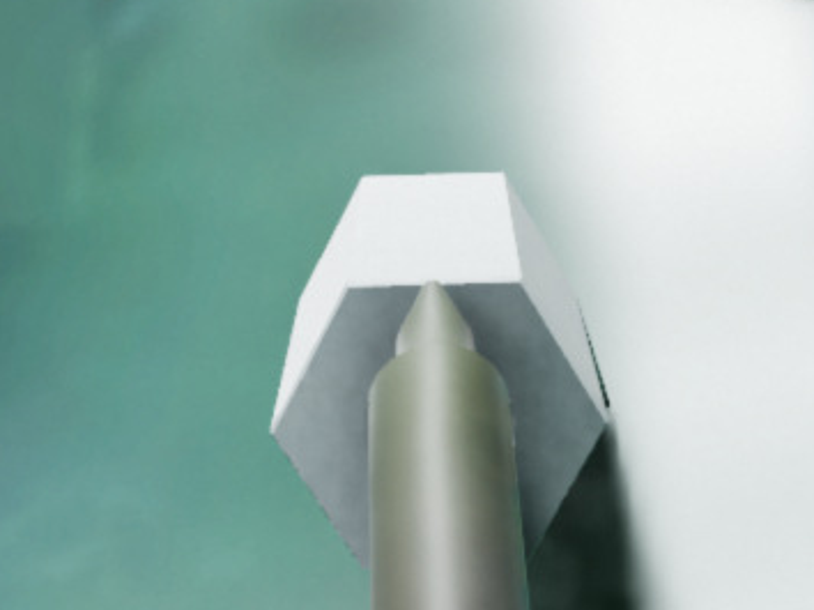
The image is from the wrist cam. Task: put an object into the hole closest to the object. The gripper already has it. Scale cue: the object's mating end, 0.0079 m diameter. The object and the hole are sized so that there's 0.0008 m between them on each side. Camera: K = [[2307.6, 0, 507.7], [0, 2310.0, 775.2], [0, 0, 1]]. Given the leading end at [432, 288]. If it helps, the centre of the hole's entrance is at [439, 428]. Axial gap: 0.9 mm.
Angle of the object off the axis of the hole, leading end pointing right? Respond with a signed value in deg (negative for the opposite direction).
-1.3

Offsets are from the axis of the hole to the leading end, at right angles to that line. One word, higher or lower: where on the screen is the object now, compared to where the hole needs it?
higher

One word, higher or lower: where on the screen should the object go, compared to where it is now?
lower

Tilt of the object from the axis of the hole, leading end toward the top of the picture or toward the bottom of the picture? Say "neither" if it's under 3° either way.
Up

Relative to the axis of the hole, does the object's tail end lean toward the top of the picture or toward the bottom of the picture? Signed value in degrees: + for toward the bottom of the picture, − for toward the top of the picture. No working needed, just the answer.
+19.6
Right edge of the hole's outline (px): [516, 428]
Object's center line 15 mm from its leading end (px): [440, 434]
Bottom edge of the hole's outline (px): [440, 502]
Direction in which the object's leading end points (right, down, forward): [-0.05, -0.69, 0.72]
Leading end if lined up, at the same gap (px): [439, 432]
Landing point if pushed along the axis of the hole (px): [432, 285]
